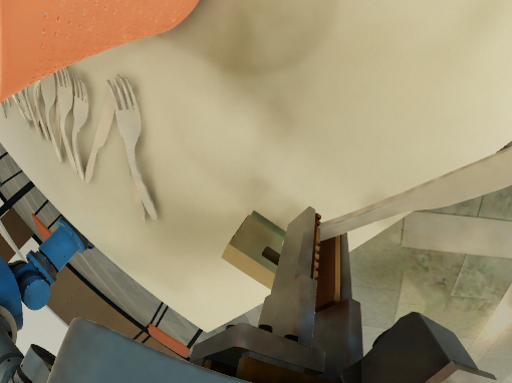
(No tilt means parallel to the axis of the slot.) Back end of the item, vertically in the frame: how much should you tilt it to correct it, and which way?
7°, up

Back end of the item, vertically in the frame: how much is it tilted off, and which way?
7°, down

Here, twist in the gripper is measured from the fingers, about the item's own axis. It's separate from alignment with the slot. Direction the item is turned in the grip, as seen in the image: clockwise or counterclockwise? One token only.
counterclockwise

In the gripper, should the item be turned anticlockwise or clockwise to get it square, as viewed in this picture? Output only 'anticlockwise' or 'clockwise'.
clockwise

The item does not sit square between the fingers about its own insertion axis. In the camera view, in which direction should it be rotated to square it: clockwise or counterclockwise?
Clockwise

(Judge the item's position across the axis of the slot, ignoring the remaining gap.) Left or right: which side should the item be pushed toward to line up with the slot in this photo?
left

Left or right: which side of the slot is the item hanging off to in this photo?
right

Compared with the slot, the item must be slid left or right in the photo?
Left

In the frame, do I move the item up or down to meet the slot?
down

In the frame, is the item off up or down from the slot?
up

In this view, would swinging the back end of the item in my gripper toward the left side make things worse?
No

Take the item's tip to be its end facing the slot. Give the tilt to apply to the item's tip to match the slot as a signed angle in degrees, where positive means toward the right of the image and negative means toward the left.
+9°

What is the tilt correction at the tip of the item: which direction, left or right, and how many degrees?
Right, 9°

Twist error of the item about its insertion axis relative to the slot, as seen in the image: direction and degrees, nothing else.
counterclockwise 18°
